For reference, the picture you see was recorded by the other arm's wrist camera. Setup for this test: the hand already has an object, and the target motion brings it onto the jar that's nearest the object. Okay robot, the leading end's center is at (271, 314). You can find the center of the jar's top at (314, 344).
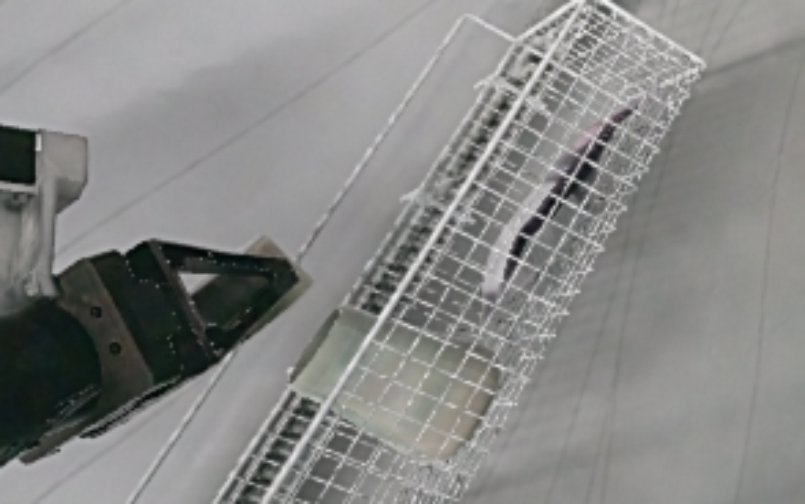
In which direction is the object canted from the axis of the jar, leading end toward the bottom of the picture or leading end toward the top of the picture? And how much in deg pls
Down, 18 degrees
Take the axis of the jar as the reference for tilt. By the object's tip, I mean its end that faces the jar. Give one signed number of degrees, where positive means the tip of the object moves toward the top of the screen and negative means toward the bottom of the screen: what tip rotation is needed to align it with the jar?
18
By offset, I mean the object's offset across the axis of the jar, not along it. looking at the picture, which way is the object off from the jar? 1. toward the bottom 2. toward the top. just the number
2
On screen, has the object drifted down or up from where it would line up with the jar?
Up
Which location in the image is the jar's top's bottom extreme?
(286, 387)
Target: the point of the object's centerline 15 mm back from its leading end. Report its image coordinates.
(249, 294)
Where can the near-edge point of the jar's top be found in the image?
(319, 347)
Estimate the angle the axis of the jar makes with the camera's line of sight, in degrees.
84 degrees
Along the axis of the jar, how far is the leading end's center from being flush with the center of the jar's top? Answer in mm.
24.6 mm
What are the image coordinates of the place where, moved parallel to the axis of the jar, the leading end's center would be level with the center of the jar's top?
(318, 334)
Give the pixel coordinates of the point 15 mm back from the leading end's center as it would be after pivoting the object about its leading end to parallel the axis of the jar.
(242, 301)
